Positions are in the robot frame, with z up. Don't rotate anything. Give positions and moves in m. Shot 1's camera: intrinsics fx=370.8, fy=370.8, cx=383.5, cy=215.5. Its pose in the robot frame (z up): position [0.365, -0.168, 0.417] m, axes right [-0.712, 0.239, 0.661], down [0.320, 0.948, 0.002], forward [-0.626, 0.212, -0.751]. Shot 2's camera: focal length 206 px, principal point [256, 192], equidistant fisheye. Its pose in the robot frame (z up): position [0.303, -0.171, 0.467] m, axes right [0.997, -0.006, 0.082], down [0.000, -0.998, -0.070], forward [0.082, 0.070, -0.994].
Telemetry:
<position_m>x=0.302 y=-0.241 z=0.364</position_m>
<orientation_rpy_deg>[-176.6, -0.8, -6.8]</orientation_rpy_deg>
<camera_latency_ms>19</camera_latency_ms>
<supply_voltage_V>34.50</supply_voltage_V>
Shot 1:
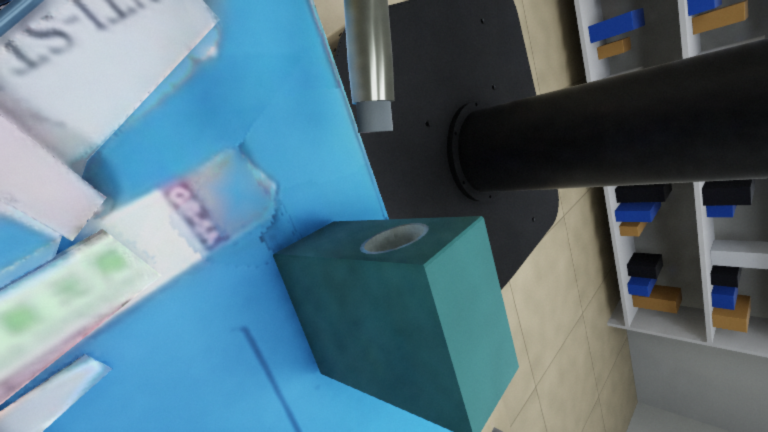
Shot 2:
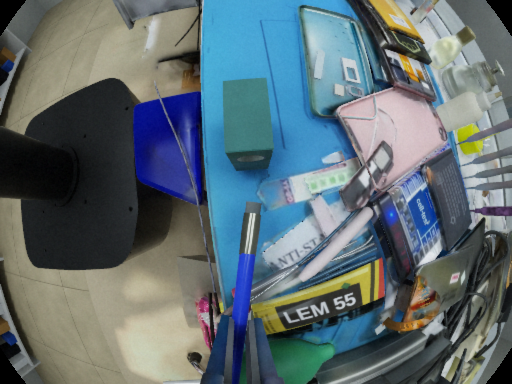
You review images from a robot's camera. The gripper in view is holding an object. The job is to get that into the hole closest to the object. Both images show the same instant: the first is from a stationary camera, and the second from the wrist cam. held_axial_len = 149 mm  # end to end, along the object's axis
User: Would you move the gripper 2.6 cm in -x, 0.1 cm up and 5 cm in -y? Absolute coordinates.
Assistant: x=0.276 y=-0.291 z=0.365
